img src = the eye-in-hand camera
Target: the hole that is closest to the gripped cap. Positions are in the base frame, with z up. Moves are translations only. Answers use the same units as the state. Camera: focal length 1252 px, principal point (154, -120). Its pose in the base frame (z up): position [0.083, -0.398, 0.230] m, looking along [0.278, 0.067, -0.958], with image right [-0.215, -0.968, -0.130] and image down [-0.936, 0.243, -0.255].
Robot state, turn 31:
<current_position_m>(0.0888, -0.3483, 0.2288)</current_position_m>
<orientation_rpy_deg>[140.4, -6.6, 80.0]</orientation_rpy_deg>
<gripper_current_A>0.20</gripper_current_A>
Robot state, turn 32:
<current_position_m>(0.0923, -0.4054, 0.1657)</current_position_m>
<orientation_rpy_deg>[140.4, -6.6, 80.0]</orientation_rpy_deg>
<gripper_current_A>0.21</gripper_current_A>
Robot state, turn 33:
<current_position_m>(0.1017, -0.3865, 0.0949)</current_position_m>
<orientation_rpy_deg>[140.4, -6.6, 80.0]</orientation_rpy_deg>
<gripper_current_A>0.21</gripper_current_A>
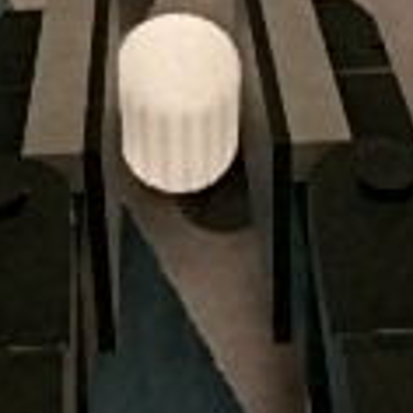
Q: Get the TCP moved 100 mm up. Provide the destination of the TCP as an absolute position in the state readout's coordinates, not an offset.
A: (0.1017, -0.3865, 0.1949)
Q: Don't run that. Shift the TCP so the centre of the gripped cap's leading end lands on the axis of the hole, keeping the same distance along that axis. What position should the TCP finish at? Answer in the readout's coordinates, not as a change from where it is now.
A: (0.0991, -0.3909, 0.0971)
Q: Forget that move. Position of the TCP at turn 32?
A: (0.0923, -0.4054, 0.1657)
